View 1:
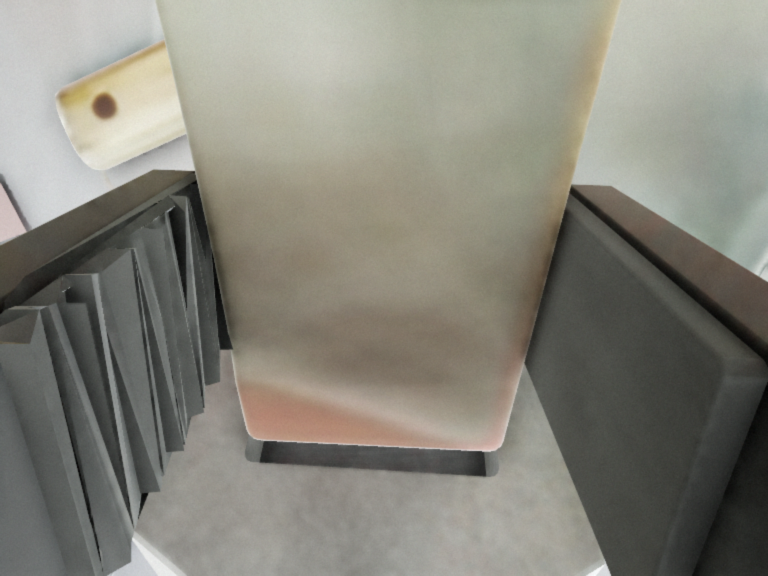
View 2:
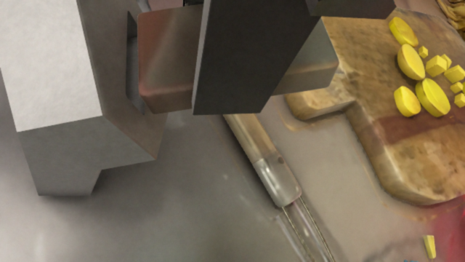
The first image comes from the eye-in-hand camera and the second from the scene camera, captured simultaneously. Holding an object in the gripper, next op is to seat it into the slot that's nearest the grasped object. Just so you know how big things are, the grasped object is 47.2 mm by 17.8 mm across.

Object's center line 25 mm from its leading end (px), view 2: (196, 54)
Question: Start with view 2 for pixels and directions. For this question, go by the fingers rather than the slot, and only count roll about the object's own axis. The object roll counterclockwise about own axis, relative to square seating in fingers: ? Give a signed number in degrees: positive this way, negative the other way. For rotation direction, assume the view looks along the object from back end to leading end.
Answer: -2
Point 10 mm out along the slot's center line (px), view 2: (157, 57)
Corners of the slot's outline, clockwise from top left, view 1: (262, 380), (491, 393), (500, 477), (240, 461)
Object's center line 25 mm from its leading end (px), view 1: (376, 316)
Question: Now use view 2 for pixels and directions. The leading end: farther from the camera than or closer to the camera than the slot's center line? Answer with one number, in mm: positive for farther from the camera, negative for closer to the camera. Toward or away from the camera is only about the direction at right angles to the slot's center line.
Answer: 1.1
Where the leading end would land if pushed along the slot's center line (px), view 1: (374, 418)
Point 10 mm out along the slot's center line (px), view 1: (373, 395)
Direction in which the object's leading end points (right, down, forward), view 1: [-0.02, 0.78, 0.63]
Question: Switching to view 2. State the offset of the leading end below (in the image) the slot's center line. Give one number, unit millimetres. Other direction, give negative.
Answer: 1.2
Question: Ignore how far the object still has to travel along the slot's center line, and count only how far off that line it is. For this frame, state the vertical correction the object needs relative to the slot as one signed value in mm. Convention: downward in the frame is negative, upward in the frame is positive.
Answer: +1.2 mm
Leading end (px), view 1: (374, 411)
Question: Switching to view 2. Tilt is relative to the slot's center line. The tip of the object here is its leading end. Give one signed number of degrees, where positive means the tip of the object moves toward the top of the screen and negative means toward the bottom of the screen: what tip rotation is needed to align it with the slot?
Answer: -3
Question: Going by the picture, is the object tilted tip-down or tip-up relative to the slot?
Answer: tip-up
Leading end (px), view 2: (143, 63)
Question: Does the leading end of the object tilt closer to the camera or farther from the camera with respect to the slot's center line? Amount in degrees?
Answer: 3 degrees closer
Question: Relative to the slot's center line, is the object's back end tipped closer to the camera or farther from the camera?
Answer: Farther
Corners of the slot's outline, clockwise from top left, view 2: (127, 8), (144, 36), (144, 116), (125, 95)
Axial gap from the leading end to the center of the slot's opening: 2.6 mm
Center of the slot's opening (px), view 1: (373, 425)
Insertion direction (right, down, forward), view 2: [-0.98, 0.18, 0.07]
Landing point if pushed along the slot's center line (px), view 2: (137, 64)
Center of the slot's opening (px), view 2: (136, 61)
